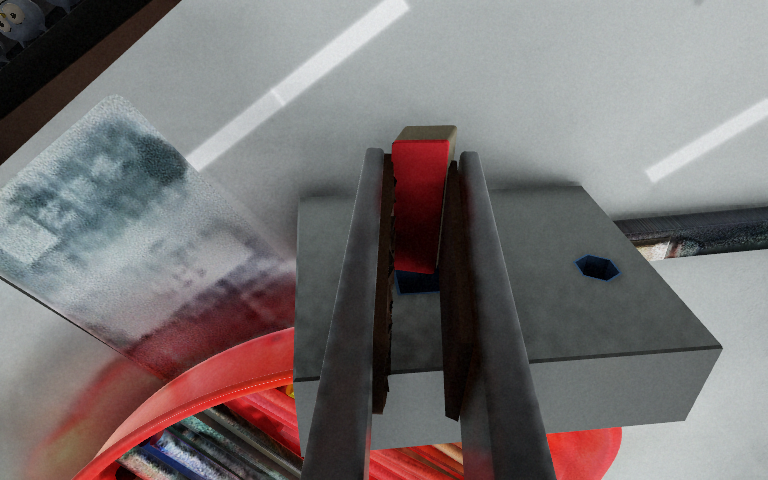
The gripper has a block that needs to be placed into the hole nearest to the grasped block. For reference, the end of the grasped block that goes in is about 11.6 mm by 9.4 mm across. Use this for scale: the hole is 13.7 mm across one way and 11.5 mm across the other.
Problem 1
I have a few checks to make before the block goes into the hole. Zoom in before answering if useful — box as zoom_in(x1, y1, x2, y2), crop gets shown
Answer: zoom_in(240, 70, 530, 360)
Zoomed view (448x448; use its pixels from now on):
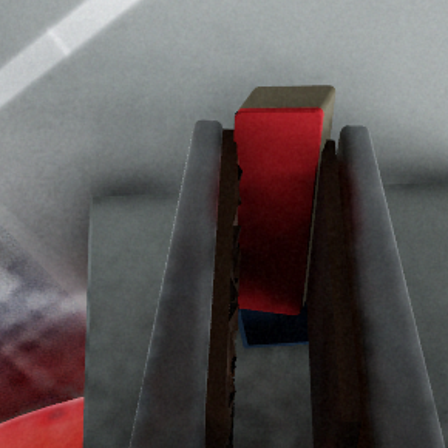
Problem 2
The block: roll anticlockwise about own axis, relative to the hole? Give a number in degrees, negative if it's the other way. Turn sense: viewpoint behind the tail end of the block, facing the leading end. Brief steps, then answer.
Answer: Across its leading end, its midline runs from (238, 290) to (306, 303)
Matched to the hole, that would run from (236, 299) to (306, 295)
So it's rolled about 24° clockwise
So: -24
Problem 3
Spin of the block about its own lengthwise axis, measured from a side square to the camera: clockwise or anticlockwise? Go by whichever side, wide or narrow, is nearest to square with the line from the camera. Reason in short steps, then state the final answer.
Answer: Across its leading end, its midline runs from (238, 290) to (306, 303)
Square to the camera, that would run from (236, 295) to (307, 299)
So it's rolled about 13° clockwise
So: Clockwise
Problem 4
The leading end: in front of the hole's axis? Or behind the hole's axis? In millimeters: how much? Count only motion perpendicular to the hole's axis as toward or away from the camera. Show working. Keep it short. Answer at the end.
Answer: Leading end at (271, 297), hole at (283, 321)
Gap along the axis ≈ 8.7 mm
Pushed straight in, it lands at (269, 339)
Its miss has a component of 19.7 px toward the viewer
Scale that way ≈ 3.79 px/mm
Offset = 19.7 / 3.79 = 5.2 mm
So: In front, 5.2 mm
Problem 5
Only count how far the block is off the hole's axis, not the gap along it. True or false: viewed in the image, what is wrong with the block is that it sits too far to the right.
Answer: False
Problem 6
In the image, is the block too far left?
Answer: Yes
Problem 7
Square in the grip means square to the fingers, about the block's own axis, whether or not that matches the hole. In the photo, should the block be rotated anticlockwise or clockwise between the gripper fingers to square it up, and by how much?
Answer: It should be rotated 16° anticlockwise between the fingers.
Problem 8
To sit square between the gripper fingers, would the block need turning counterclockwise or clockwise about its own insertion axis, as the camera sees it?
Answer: Counterclockwise
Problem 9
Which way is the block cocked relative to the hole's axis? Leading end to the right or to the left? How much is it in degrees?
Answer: 0 degrees
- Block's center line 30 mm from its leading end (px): (282, 120)
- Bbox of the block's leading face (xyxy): [229, 274, 312, 321]
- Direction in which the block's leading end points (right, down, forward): [-0.01, 0.83, 0.56]
